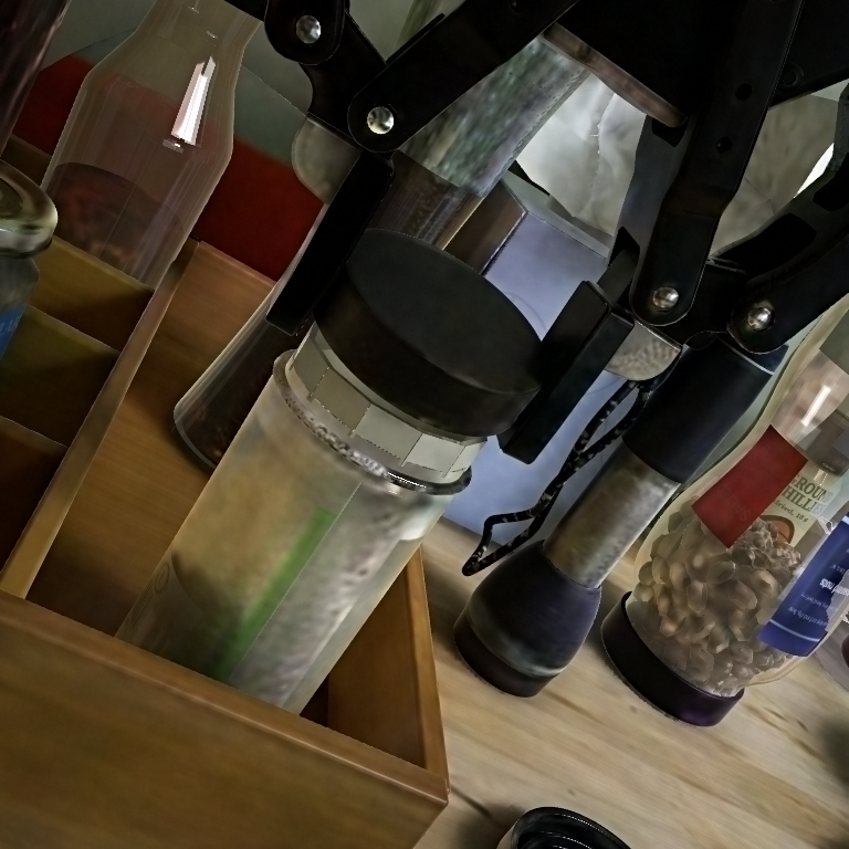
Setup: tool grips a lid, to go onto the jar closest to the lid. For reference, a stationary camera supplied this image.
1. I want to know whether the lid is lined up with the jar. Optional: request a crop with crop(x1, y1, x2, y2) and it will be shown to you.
crop(230, 70, 630, 470)
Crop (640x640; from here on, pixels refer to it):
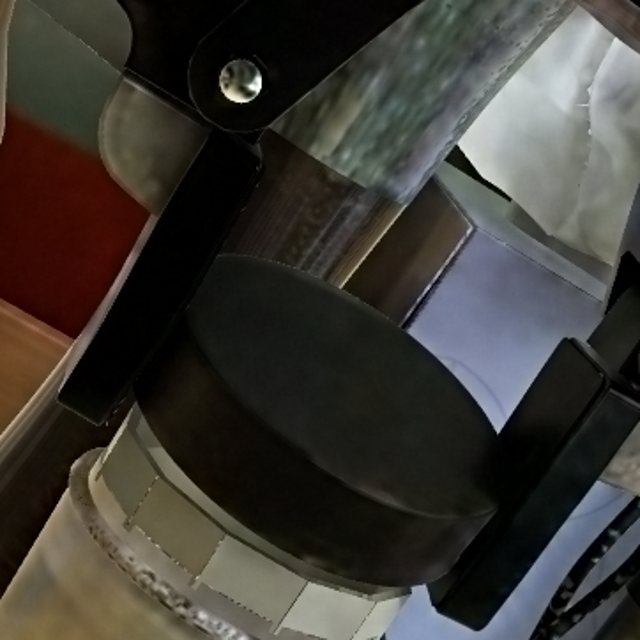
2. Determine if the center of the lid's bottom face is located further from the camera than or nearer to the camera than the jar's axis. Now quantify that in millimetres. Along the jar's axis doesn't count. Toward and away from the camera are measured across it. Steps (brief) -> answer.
Lower end at [300, 448], jar at [273, 496]
Gap along the axis ≈ 7.3 mm
Pushed straight on, it lands at [271, 492]
Its miss has a component of 1.5 px further from the camera
Scale that way ≈ 2.34 px/mm
Offset = 1.5 / 2.34 = 0.6 mm
Answer: 0.6 mm further
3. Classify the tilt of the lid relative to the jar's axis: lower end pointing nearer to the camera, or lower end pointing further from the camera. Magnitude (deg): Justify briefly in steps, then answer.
Lower end at [300, 448]
10 mm back along its center line: [340, 390]
If it were straight, that would be at [341, 385]
The difference has a component of 3.5 px nearer to the camera
At about 1.83 px/mm, that's 3.5 / 1.83 = 1.9 mm
Its back end leans asin(1.9 / 10) = 11° that way, so its lower end points further from the camera
Answer: 11° further
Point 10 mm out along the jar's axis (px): [313, 434]
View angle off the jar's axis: 72°
